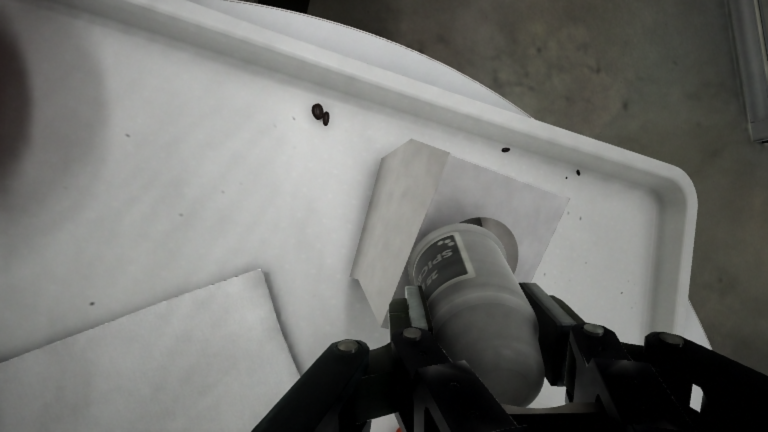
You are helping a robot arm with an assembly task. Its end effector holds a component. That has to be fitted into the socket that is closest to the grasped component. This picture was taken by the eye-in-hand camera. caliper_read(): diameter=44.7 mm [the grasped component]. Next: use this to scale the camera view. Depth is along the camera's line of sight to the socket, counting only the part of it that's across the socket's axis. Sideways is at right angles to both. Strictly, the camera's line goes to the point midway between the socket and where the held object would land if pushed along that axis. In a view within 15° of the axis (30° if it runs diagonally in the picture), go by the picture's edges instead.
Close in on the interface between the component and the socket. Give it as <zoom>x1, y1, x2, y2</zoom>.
<zoom>290, 42, 680, 432</zoom>
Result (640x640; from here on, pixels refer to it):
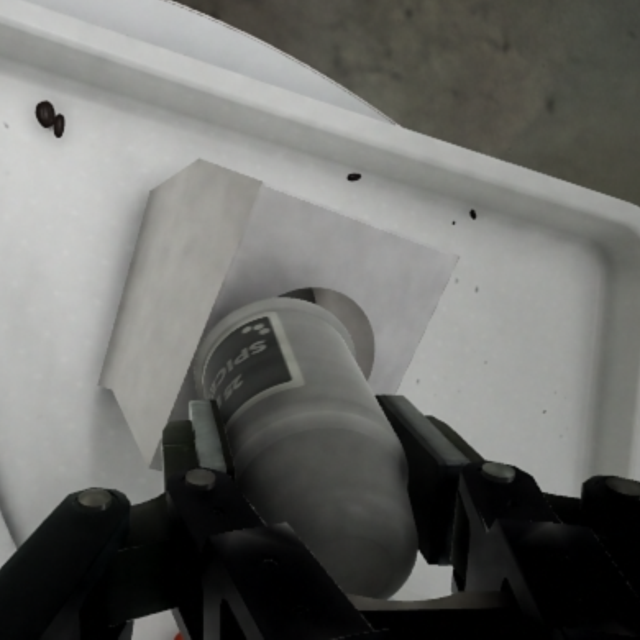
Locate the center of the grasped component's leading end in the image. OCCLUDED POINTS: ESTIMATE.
(273, 367)
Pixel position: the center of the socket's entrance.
(302, 365)
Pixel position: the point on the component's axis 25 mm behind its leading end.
(291, 419)
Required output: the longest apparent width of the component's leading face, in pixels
158
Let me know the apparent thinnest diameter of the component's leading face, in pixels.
134
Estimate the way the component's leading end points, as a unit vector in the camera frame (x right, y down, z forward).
[-0.02, -0.40, 0.91]
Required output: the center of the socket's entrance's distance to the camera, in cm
20.5 cm
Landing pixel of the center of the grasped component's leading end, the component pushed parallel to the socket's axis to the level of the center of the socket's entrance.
(262, 356)
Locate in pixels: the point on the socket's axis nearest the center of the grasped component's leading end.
(314, 375)
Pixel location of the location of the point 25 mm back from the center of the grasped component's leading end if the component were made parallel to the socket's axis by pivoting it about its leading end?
(316, 408)
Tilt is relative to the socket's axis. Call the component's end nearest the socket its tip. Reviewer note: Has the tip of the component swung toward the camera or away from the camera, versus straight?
The tip has swung 6° away from the camera.
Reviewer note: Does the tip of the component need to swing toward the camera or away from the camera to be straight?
The tip needs to swing 6° toward the camera.
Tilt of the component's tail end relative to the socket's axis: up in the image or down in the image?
Down
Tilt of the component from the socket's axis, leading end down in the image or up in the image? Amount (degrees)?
14° up
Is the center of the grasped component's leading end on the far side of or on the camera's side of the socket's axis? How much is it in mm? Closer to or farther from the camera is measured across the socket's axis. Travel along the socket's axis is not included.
12 mm to the camera's side
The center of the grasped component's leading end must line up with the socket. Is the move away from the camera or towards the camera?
Away
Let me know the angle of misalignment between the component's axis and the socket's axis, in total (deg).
15
